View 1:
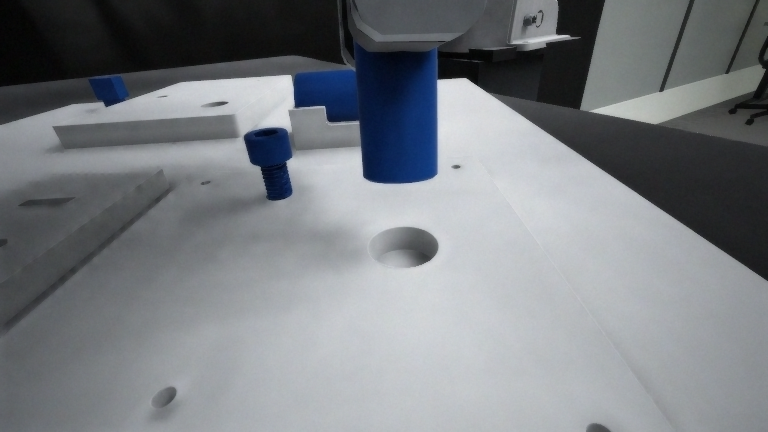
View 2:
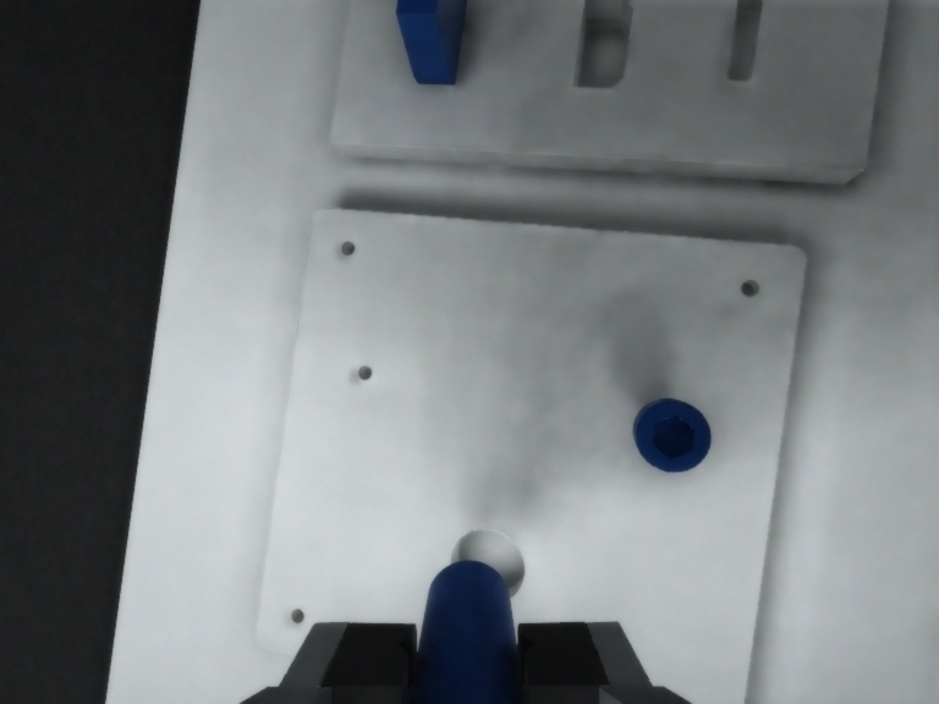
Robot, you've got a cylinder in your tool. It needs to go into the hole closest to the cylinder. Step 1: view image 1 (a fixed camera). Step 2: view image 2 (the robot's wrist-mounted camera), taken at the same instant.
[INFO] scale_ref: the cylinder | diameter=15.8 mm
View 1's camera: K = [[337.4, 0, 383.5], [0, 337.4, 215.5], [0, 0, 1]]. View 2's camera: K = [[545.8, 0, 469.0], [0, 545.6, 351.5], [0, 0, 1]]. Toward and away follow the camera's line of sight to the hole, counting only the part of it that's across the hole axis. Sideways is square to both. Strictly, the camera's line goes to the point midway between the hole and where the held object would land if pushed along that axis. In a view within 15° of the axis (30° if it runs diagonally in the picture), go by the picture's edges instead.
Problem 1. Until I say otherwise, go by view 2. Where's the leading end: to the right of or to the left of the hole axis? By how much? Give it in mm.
0.0 mm
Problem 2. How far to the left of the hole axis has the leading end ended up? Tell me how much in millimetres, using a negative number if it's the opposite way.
0.0
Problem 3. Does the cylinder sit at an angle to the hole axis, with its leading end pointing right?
No
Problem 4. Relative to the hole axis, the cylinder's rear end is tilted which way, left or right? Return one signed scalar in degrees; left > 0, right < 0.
-12
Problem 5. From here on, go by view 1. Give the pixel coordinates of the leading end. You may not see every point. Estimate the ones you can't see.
(400, 176)
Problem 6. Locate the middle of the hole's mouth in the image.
(402, 245)
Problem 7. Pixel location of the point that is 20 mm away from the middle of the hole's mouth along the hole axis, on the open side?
(399, 167)
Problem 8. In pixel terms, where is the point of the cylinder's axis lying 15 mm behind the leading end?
(397, 102)
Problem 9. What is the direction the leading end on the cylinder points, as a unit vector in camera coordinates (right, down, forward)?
[0.05, 0.95, 0.30]
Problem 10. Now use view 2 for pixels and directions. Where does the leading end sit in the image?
(468, 600)
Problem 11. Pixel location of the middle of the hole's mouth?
(486, 566)
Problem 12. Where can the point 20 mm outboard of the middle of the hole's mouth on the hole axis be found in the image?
(466, 604)
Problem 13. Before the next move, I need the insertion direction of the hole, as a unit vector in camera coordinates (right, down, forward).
[0.23, 0.03, 0.97]
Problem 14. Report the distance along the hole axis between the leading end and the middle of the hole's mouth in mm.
18.0 mm
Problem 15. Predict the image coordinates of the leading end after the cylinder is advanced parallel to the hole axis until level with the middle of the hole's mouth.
(487, 566)
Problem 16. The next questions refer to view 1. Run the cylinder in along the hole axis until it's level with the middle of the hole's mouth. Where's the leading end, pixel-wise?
(402, 245)
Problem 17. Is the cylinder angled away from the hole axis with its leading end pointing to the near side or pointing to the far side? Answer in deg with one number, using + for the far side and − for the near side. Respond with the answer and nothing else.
-13
